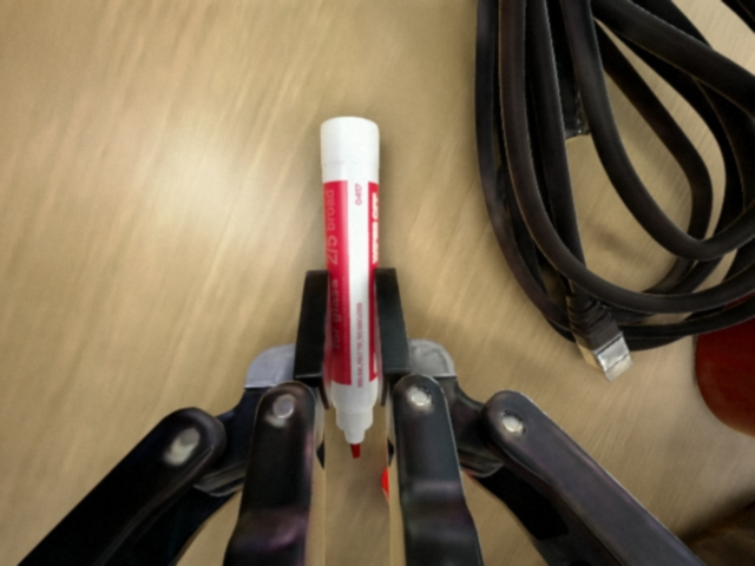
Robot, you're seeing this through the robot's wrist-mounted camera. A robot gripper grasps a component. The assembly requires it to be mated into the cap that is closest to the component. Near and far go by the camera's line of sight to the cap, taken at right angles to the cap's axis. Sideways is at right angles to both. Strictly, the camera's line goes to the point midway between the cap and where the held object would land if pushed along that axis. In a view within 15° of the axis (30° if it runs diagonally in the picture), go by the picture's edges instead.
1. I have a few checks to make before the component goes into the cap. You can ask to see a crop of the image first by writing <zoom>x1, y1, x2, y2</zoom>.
<zoom>270, 366, 470, 566</zoom>
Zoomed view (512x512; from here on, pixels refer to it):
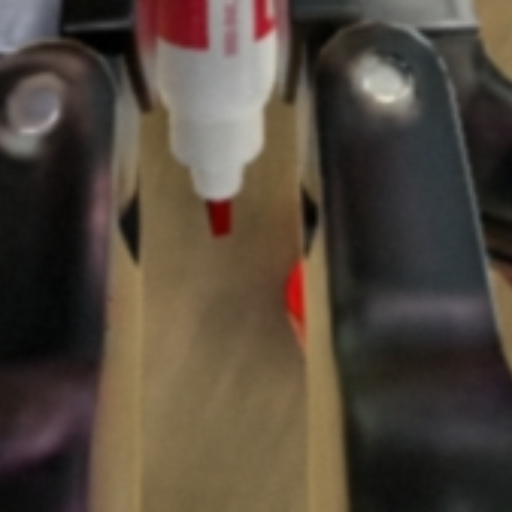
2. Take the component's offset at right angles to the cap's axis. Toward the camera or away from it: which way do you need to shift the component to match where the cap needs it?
Away
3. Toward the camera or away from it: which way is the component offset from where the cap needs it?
Toward
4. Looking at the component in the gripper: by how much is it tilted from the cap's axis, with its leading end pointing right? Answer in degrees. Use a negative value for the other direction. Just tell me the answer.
-24
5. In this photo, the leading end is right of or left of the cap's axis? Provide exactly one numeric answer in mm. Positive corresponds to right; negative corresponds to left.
-11
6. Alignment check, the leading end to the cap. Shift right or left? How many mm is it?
right, 11 mm
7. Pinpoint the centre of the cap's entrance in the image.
x=331, y=278
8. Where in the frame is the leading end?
x=220, y=230
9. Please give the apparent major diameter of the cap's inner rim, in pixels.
95 px
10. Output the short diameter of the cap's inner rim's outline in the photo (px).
67 px
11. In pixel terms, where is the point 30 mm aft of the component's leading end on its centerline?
x=216, y=31
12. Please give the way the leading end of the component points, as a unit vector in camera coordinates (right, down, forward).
[0.01, 0.99, 0.14]
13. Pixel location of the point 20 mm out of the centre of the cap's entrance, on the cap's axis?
x=277, y=173
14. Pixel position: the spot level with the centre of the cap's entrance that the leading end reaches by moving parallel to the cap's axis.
x=274, y=331
